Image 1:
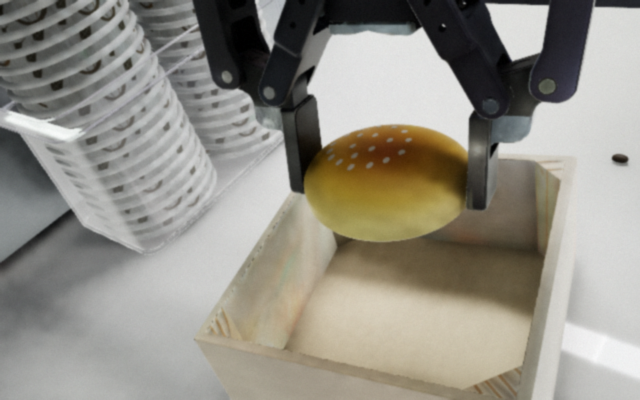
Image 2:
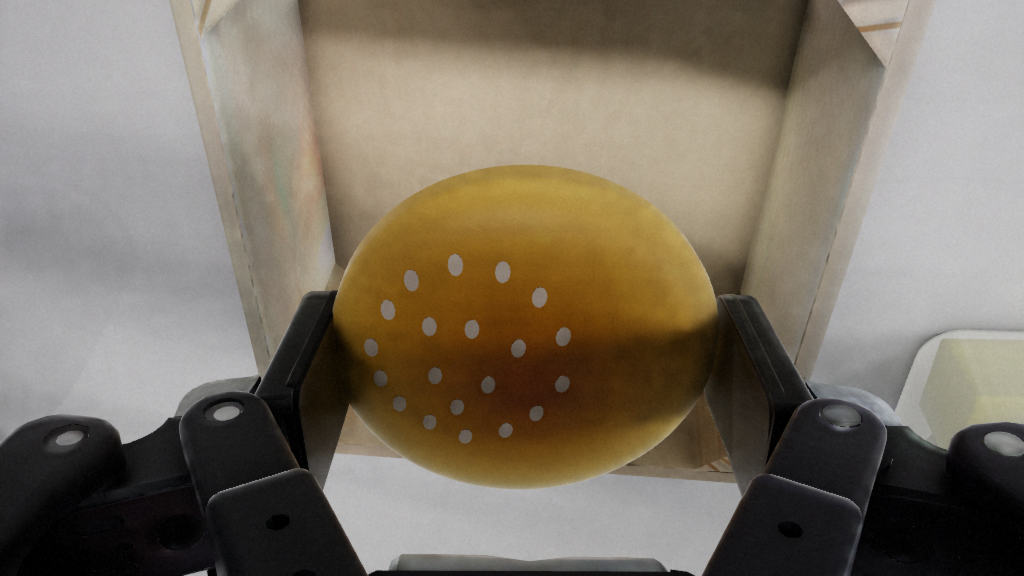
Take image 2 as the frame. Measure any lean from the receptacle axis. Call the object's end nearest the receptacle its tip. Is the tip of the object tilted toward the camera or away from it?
away
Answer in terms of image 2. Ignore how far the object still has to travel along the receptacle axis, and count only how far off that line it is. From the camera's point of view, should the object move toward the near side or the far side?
Toward the far side.
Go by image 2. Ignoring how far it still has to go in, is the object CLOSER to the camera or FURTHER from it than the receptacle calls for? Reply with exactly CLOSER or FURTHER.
CLOSER
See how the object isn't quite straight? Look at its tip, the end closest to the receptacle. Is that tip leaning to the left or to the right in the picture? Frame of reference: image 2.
Left
